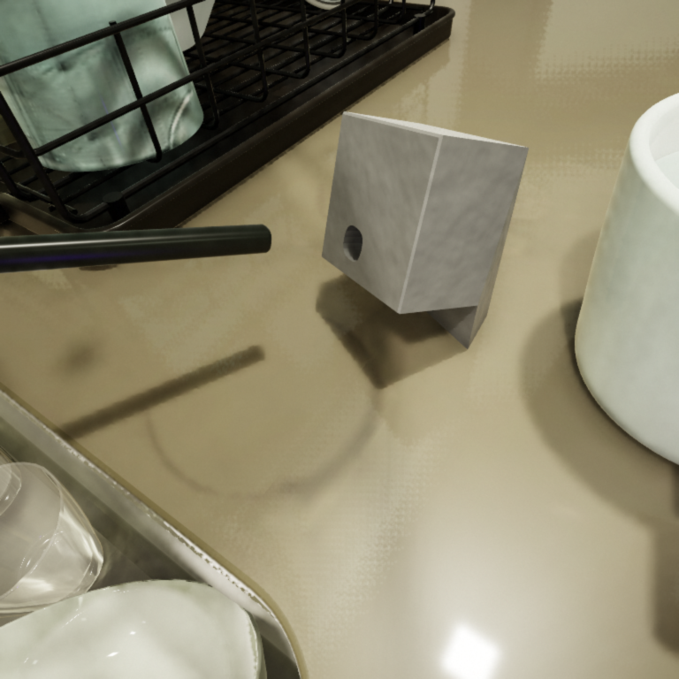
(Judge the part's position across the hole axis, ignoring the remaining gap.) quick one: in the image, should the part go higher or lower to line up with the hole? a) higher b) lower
b
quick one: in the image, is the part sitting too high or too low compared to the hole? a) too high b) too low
a
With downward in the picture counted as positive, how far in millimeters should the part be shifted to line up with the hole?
+1.7 mm
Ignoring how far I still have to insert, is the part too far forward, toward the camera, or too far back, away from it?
It's too far back.
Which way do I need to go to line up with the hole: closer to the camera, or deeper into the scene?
Closer to the camera.
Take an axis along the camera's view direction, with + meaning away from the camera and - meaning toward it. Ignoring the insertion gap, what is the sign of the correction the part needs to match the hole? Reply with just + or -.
-
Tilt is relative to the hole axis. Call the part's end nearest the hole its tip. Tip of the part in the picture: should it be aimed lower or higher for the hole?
lower
